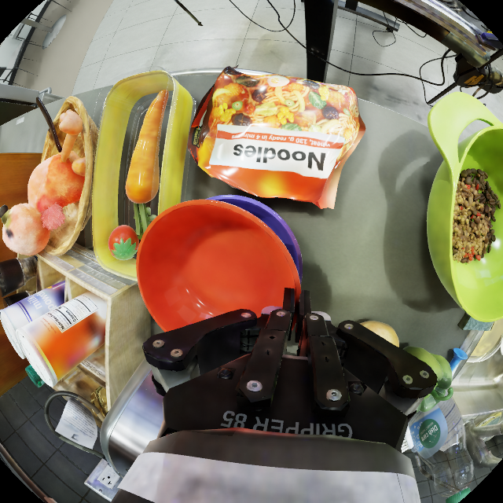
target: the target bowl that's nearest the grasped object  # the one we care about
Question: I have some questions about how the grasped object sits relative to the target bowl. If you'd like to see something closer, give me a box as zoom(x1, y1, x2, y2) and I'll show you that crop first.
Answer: zoom(130, 110, 400, 380)
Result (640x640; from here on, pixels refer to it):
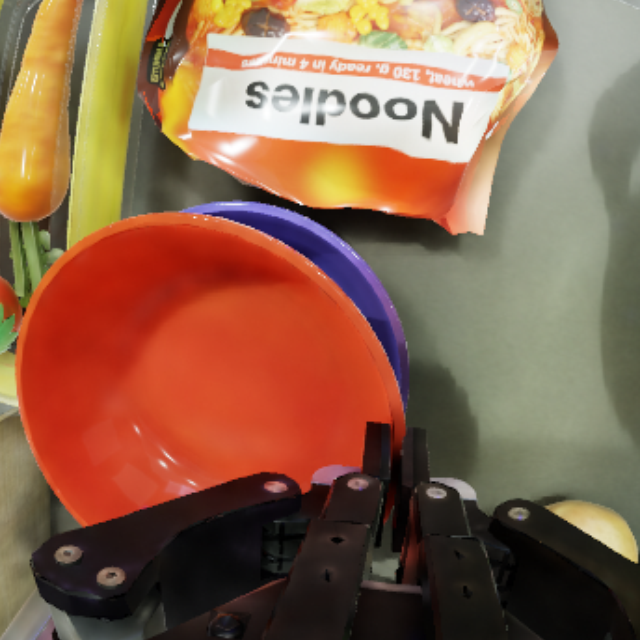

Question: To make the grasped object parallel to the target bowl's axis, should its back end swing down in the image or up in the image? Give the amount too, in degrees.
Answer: up, 2.5 degrees

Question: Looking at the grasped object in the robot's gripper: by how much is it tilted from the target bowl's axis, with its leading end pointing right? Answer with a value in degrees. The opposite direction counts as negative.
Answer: 1.2

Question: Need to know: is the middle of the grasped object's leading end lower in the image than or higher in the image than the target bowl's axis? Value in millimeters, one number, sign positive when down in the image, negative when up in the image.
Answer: 0

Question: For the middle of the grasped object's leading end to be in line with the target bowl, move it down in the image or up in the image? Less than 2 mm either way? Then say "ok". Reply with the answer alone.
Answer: ok

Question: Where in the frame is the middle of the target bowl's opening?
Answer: (234, 377)

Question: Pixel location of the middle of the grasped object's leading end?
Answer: (230, 382)

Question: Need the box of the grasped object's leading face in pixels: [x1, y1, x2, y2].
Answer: [131, 270, 344, 479]

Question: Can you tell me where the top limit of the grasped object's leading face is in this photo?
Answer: (226, 269)

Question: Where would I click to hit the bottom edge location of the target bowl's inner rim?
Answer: (240, 515)

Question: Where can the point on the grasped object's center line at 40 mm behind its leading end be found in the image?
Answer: (191, 426)

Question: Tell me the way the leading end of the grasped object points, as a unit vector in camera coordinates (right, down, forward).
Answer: [0.24, -0.29, 0.93]

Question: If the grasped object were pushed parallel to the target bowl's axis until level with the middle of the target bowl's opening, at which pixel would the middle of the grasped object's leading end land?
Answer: (235, 378)

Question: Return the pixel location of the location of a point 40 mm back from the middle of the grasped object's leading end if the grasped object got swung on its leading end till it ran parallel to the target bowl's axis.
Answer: (193, 421)
